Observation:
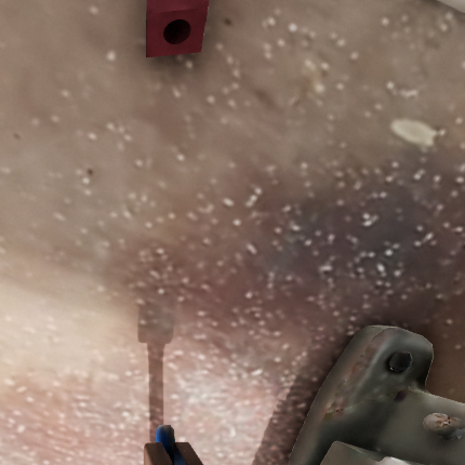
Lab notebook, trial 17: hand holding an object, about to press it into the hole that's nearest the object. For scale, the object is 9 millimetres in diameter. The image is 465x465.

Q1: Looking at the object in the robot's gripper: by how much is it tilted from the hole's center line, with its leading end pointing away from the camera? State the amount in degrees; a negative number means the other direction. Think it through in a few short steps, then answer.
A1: If it were straight, the object would be seen about 92° from end-on
It's seen about 86° from end-on
Its rear end leans 92 - 86 = 6° toward the camera, so its leading end points away from the camera
=> 6
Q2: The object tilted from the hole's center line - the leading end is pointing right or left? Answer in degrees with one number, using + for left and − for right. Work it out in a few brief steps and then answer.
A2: Leading end at [164, 425]
10 mm back along its center line: [165, 448]
If it were straight, that would be at [164, 448]
The difference has a component of 1.5 px right
At about 2.44 px/mm, that's 1.5 / 2.44 = 0.6 mm
Its rear end leans asin(0.6 / 10) = 3° that way, so its leading end points left
=> 3
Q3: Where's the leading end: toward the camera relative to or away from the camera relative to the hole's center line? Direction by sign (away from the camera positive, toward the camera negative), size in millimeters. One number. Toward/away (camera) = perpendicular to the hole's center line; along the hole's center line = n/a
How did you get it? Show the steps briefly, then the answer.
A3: Leading end at [164, 425], hole at [177, 32]
Gap along the axis ≈ 156.1 mm
Pushed straight in, it lands at [176, 32]
Its miss has a component of 0.1 px toward the camera
Scale that way ≈ 2.29 px/mm
Offset = 0.1 / 2.29 = 0.0 mm
=> 0.0
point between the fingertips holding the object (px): [164, 463]
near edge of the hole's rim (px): [177, 19]
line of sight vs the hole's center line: 49 deg
